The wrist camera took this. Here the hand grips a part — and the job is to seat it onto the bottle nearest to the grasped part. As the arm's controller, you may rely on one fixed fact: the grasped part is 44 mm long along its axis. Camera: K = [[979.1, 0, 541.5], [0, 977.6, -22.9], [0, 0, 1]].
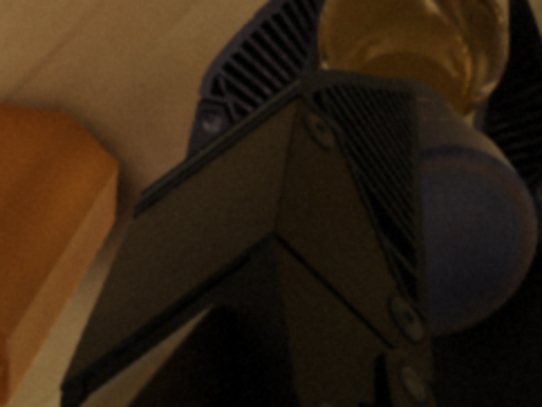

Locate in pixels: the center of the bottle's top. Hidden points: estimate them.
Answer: (404, 104)
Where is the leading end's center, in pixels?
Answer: (394, 139)
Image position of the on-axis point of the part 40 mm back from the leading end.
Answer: (432, 233)
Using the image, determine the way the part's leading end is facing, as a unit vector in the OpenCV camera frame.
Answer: [-0.29, -0.23, 0.93]
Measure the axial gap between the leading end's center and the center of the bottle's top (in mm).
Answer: 9.9 mm
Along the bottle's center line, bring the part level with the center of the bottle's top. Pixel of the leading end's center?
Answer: (398, 114)
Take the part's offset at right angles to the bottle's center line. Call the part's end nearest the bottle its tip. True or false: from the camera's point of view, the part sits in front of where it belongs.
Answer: False
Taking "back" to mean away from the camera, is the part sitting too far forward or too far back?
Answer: too far back
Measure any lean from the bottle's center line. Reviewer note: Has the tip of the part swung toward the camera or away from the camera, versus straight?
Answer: The tip has swung 11° away from the camera.
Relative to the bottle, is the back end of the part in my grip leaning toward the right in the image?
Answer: Yes
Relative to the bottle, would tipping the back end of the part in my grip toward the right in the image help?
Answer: No
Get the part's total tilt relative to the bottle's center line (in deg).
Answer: 17°
